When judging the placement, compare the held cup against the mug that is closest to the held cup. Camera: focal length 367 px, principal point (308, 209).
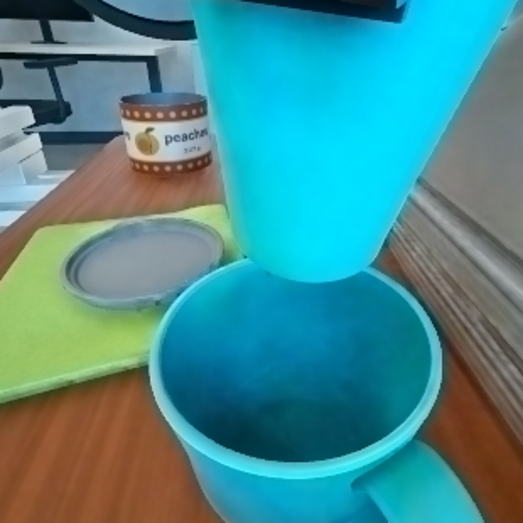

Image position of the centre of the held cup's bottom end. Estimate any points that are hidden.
(306, 226)
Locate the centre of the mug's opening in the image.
(297, 324)
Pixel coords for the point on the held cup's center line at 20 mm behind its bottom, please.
(321, 137)
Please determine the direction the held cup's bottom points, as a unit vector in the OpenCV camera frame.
[-0.12, 0.76, 0.63]
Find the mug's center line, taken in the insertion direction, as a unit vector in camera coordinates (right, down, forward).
[-0.03, 0.90, 0.43]
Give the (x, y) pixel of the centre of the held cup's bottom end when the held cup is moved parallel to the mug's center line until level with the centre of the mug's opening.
(304, 306)
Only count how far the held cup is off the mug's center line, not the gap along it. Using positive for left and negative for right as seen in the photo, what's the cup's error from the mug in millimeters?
-1.3 mm
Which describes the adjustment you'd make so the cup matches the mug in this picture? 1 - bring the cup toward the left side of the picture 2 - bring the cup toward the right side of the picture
1
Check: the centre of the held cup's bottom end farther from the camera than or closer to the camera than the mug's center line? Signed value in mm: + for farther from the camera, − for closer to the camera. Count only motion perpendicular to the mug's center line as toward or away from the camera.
5.7
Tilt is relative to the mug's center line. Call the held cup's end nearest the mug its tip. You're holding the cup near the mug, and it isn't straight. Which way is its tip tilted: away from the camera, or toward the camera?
away
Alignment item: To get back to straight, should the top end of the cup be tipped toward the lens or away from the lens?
The top end should be tipped 14.1° away from the lens.
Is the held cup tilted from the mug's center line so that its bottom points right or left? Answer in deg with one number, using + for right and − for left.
-5.5
